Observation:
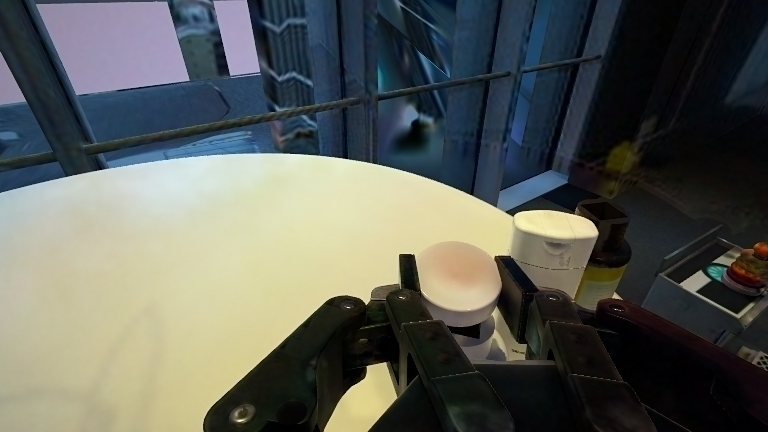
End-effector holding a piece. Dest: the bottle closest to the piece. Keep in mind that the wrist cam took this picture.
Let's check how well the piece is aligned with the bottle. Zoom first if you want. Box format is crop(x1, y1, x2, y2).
crop(350, 210, 550, 410)
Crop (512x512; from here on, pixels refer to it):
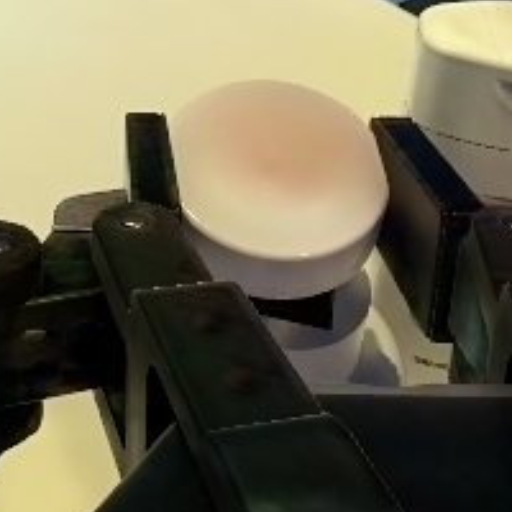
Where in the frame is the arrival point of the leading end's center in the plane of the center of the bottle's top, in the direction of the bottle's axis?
[254, 294]
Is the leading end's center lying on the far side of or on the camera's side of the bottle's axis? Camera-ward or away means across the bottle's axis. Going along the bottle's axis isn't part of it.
camera's side
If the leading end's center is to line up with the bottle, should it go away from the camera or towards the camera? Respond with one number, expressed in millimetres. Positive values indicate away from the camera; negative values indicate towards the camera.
5.6
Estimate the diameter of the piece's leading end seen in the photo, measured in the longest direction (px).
226
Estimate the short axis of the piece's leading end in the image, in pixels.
177
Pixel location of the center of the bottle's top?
[281, 277]
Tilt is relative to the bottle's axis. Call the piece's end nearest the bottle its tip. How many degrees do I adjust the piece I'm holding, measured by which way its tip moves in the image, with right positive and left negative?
2°
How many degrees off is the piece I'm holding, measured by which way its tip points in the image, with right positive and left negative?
-2°
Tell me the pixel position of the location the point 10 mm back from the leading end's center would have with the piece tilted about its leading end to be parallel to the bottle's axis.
[271, 160]
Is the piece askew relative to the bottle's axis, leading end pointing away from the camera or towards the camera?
away
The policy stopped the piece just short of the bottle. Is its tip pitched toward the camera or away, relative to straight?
Its tip is pitched away from the camera.
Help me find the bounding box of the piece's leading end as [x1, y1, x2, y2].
[156, 119, 379, 301]
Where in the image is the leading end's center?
[266, 202]
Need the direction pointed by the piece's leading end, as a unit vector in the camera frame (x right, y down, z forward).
[0.02, 0.74, 0.67]
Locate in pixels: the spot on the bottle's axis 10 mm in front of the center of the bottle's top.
[286, 241]
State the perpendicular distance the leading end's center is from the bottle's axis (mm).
7.3
